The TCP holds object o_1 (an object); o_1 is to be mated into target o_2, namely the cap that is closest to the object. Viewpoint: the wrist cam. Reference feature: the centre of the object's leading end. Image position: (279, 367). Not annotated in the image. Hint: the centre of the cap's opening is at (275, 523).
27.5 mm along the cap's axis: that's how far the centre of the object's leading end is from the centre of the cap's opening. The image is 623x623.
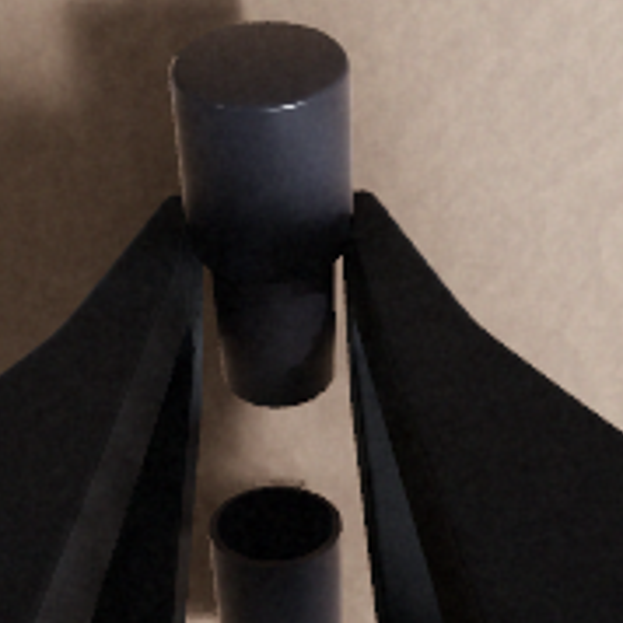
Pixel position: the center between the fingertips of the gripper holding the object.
(271, 233)
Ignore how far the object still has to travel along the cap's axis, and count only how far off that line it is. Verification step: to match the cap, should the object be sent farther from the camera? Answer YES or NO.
YES
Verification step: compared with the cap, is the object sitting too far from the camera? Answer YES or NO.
NO
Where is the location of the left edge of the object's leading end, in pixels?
(222, 370)
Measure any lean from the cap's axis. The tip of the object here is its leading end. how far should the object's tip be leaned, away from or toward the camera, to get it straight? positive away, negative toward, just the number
-14°
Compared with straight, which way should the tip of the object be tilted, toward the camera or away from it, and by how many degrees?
Toward the camera, 14°
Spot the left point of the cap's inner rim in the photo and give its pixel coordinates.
(216, 525)
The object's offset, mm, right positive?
1.5 mm
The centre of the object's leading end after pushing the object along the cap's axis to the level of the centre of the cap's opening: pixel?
(287, 528)
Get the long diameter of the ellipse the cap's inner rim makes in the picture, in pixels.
118 px
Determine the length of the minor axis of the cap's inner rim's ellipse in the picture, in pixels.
72 px
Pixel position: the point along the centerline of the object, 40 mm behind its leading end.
(261, 91)
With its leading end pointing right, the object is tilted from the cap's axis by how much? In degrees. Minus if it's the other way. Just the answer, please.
1
